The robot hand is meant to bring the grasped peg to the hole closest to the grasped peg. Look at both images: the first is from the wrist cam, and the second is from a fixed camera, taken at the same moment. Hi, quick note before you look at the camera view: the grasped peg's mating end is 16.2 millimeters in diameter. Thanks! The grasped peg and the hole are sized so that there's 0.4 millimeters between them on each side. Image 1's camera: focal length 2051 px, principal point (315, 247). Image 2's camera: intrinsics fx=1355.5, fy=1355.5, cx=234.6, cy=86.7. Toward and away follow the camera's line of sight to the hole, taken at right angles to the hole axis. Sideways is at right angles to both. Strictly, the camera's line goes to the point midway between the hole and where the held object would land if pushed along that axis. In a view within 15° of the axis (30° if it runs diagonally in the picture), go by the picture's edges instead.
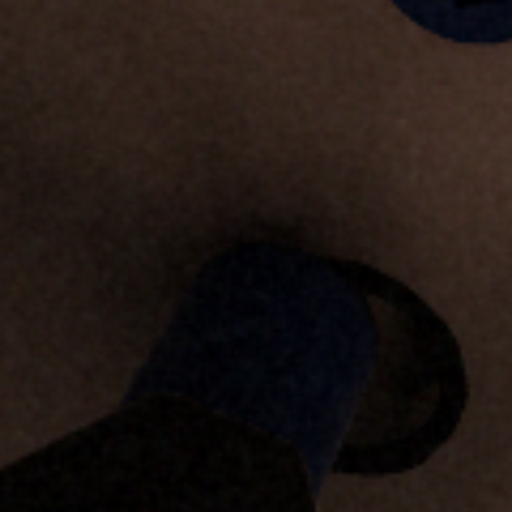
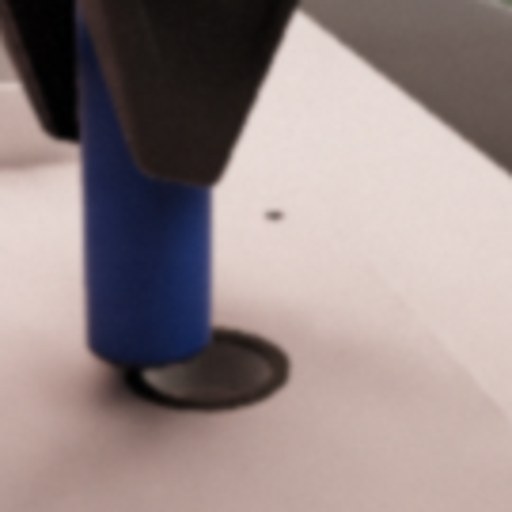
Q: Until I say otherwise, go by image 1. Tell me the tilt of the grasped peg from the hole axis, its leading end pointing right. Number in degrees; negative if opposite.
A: -0.6

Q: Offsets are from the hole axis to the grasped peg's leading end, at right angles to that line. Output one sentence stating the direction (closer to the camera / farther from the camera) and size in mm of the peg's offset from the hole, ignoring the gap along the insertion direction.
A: The peg is 5.2 mm closer to the camera.

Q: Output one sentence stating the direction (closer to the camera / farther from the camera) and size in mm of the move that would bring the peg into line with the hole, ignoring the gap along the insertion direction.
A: Move it 5.2 mm farther from the camera.
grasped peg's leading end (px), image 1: (282, 325)
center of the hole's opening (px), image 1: (340, 370)
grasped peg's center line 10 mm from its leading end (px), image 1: (245, 396)
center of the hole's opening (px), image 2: (207, 366)
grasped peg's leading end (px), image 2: (148, 341)
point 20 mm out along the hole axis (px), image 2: (207, 226)
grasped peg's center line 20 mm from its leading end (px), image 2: (146, 196)
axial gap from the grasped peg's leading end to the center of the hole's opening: 4.9 mm
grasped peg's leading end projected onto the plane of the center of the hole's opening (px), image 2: (149, 374)
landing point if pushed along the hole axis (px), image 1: (300, 293)
